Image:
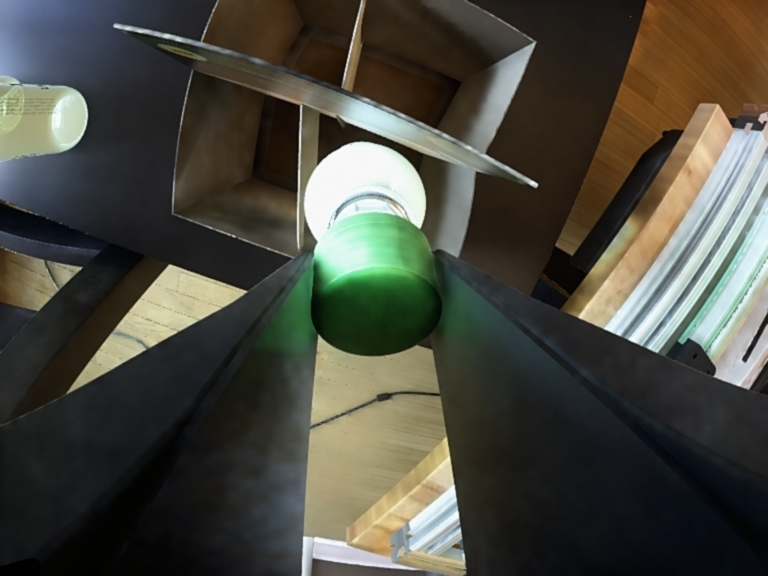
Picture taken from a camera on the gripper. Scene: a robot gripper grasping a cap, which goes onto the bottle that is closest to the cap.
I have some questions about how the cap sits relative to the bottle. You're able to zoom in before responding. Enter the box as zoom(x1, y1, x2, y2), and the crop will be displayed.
zoom(290, 150, 480, 340)
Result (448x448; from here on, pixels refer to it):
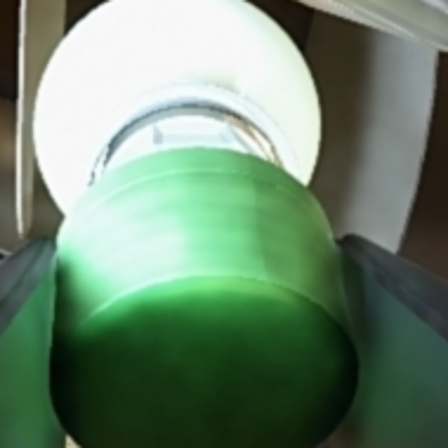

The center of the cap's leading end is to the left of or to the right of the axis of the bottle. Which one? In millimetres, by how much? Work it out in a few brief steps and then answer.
Leading end at x=194, y=263, bottle at x=194, y=241
Gap along the axis ≈ 4.8 mm
Pushed straight on, it lands at x=192, y=248
Its miss has a component of 3.3 px to the left
Scale that way ≈ 10.39 px/mm
Offset = 3.3 / 10.39 = 0.3 mm
Answer: Left, 0.3 mm

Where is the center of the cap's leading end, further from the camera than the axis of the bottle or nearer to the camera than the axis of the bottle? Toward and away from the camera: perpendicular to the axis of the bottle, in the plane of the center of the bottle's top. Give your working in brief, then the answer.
Leading end at x=194, y=263, bottle at x=194, y=241
Gap along the axis ≈ 4.8 mm
Pushed straight on, it lands at x=192, y=248
Its miss has a component of 7.1 px further from the camera
Scale that way ≈ 9.94 px/mm
Offset = 7.1 / 9.94 = 0.7 mm
Answer: Further

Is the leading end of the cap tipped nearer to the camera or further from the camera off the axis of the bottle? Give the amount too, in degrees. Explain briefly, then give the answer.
If it were straight, the cap would be seen about 18° from end-on
It's seen about 39° from end-on
Its tail end leans 39 - 18 = 21° further from the camera, so its leading end points nearer to the camera
Answer: Nearer, 21°
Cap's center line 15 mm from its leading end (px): x=205, y=383
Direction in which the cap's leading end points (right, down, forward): [-0.08, -0.68, 0.73]
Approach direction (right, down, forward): [-0.07, -0.36, 0.93]
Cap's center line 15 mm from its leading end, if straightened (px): x=202, y=323
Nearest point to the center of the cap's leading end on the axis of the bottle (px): x=196, y=256
